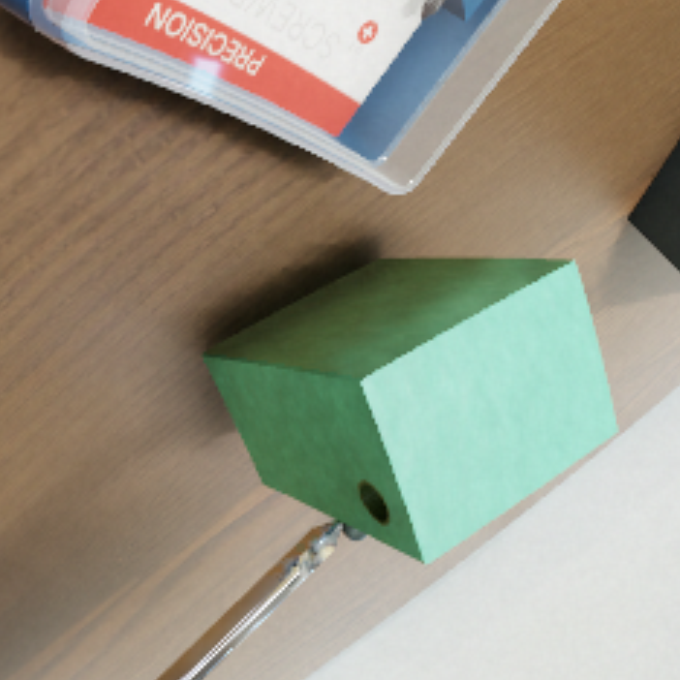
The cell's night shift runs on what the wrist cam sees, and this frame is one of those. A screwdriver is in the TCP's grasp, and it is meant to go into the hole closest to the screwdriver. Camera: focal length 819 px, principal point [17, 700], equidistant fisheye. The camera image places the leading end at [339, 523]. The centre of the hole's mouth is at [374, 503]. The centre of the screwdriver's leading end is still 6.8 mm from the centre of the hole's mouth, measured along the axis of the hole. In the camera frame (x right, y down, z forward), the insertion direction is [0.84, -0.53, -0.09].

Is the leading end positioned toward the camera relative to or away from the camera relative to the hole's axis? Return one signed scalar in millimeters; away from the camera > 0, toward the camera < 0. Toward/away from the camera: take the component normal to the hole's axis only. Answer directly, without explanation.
0
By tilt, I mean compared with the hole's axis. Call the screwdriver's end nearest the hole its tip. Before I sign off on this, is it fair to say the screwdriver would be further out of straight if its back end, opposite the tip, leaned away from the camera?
Yes
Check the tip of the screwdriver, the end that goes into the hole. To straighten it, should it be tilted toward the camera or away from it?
Away from it
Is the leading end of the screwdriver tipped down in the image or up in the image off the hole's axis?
up
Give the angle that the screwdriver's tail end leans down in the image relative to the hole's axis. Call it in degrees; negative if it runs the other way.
11.8
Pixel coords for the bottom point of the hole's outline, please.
[386, 522]
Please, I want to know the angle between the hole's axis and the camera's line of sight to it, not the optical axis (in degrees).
66.5
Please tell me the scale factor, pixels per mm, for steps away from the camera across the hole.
2.5
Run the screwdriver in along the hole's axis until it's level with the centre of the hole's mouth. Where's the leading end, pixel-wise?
[373, 501]
